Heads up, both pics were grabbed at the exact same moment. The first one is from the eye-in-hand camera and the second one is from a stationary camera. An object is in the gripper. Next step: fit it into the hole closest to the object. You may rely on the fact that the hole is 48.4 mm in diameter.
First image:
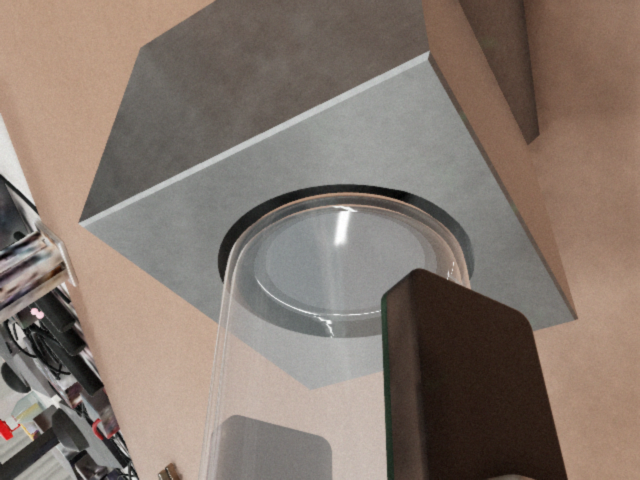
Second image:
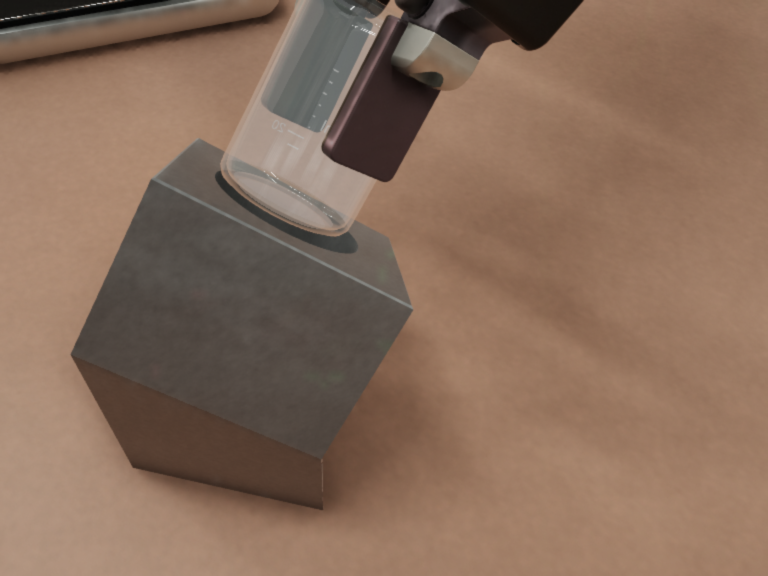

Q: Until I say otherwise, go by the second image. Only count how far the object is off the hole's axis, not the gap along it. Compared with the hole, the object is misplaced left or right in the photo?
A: Left

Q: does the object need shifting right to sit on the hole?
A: yes

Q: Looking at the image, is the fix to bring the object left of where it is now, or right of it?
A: The fix is to bring it right.

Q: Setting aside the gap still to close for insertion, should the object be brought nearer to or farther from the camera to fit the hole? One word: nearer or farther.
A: nearer

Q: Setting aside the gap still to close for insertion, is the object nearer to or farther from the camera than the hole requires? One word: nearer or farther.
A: farther
